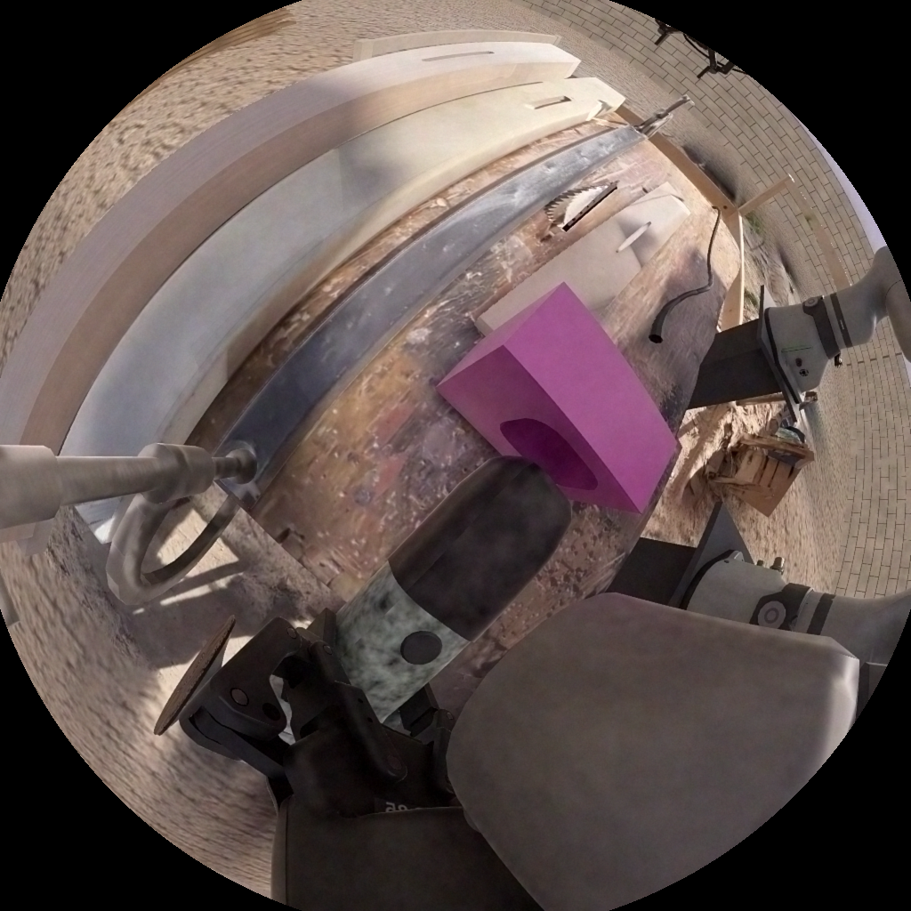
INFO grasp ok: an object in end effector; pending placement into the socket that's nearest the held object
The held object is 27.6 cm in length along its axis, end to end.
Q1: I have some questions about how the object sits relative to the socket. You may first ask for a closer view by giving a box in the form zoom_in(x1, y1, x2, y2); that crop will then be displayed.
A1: zoom_in(300, 360, 690, 750)
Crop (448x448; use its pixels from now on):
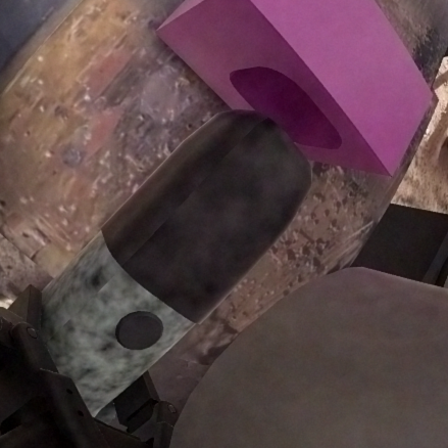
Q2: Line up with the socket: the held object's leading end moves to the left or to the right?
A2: left
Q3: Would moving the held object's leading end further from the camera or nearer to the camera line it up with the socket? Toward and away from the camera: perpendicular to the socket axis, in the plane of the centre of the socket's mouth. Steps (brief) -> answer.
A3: Leading end at (271, 140), socket at (283, 110)
Gap along the axis ≈ 20.1 mm
Pushed straight in, it lands at (293, 109)
Its miss has a component of 6.7 px nearer to the camera
Scale that way ≈ 0.73 px/mm
Offset = 6.7 / 0.73 = 9.2 mm
Final answer: further
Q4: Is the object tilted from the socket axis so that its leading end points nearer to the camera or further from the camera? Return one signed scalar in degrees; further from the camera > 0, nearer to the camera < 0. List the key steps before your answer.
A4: If it were straight, the object would be seen about 73° from end-on
It's seen about 73° from end-on
Its back end leans 73 - 73 = 0°
Final answer: 0
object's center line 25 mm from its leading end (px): (237, 178)
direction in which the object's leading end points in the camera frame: [0.68, -0.71, 0.20]
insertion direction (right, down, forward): [0.63, -0.75, 0.20]
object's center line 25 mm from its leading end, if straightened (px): (240, 181)
